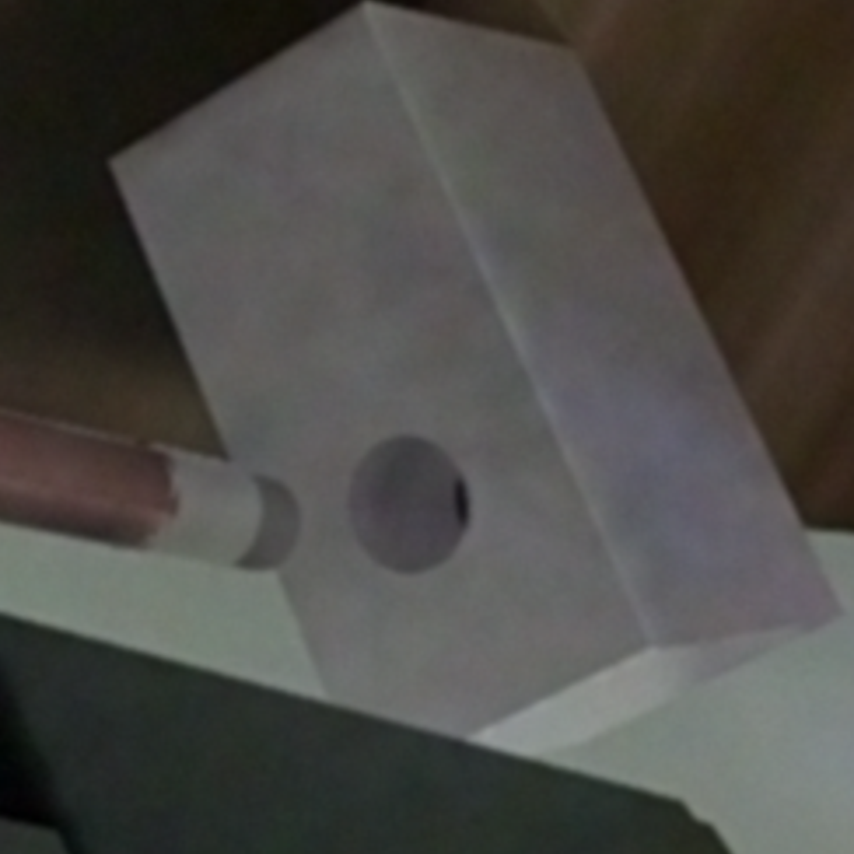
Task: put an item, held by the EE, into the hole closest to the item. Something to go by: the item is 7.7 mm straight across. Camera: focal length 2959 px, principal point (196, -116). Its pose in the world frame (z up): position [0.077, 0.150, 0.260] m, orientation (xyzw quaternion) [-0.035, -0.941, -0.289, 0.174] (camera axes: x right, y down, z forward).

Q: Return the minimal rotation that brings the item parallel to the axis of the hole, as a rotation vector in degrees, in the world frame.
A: [-8, -10, 1]

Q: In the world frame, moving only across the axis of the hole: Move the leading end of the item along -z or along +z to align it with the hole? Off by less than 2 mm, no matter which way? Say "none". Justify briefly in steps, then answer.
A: Move down in the image ≈ -1.0 mm, along [0.16, 0.69, 0.70]
Move farther from the camera ≈ 5.1 mm, along [0.67, 0.45, -0.59]
z: -1.0 × 0.7 + 5.1 × -0.59 = -3.7 mm
Answer: -z

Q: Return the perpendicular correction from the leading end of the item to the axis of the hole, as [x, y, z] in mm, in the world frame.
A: [3.3, 1.6, -3.7]

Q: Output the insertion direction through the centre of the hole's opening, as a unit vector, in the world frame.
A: [-0.73, 0.57, -0.39]

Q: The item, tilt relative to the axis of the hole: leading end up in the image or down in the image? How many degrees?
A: 10° down

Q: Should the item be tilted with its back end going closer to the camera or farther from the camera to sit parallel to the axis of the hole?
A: Closer

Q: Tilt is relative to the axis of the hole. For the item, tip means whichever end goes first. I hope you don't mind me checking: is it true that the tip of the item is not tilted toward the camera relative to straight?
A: No

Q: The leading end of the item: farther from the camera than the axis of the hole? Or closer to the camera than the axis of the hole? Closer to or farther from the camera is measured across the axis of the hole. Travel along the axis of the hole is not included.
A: Closer

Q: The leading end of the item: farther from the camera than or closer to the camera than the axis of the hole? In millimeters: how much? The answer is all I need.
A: 5.1 mm closer
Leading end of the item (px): (271, 526)
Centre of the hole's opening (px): (407, 504)
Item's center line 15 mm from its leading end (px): (138, 497)
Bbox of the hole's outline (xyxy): [347, 434, 468, 574]
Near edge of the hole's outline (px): (468, 499)
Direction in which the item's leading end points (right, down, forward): [0.64, 0.29, 0.71]
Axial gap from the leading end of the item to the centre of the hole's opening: 31.6 mm
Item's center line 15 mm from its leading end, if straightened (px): (162, 534)
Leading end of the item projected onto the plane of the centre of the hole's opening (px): (463, 512)
